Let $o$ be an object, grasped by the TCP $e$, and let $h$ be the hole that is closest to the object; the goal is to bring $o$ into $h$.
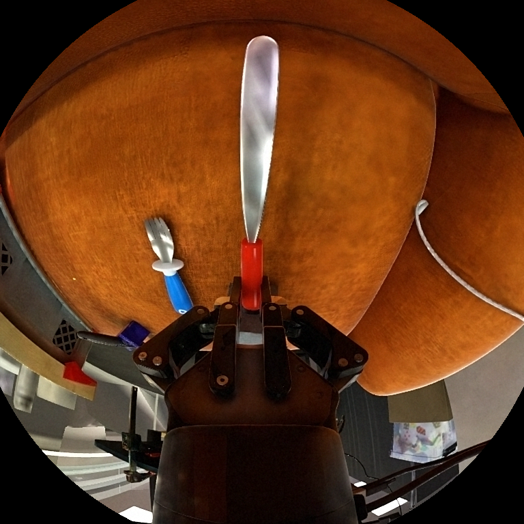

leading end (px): [251, 307]
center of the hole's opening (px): [252, 309]
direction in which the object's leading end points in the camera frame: [-0.04, 0.72, 0.69]
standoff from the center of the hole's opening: 0.23 cm
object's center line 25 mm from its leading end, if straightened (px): [251, 293]
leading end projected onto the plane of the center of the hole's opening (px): [252, 309]
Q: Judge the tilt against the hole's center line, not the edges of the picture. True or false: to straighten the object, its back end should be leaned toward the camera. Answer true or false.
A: true
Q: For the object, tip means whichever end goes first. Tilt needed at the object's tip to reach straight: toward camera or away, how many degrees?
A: Away, 2°
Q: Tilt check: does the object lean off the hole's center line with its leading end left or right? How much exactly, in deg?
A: 1° left
